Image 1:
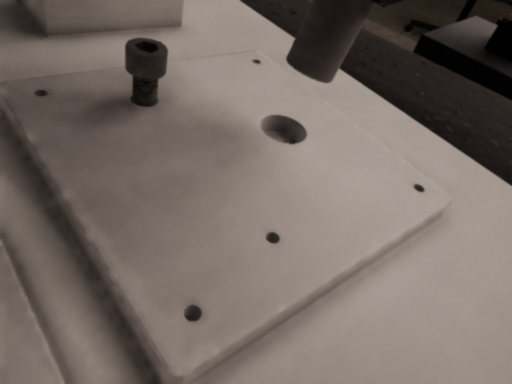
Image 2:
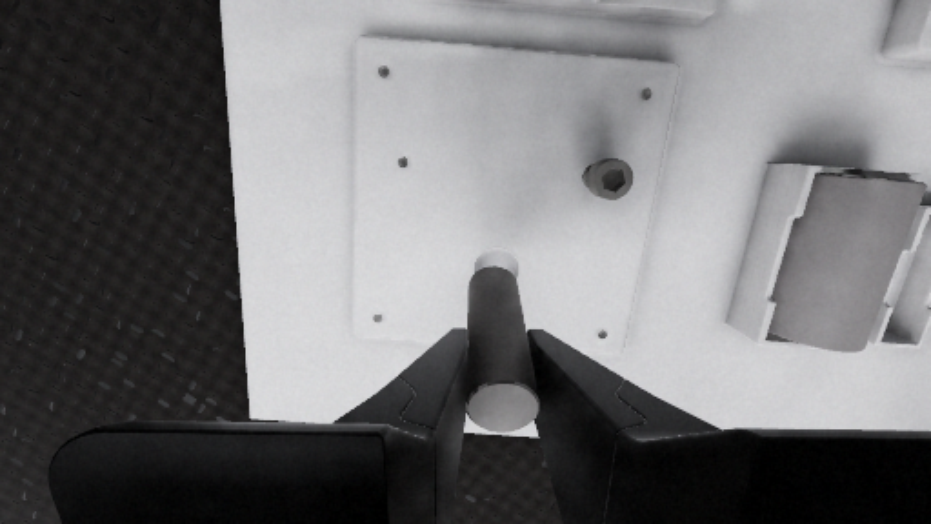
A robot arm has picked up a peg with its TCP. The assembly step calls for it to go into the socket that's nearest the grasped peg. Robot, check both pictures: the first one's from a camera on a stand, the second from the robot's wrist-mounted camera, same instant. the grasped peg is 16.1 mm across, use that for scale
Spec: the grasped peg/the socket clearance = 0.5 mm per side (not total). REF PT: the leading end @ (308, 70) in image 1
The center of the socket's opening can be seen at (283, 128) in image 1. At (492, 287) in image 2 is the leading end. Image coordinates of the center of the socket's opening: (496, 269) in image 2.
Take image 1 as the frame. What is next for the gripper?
Swing the peg's tail end 8° left and 11° to the near side, pivoting on its leading end. Shift the peg 1.9 mm left and 2.9 mm to the far side. Then slide it straight in.
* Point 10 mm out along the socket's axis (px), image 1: (291, 104)
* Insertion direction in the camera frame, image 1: [-0.22, 0.72, 0.66]
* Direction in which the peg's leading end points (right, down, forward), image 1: [-0.40, 0.77, 0.51]
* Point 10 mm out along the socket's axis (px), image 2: (498, 277)
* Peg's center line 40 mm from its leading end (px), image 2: (500, 377)
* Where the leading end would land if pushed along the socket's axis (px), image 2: (488, 266)
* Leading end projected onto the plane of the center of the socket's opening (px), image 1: (287, 134)
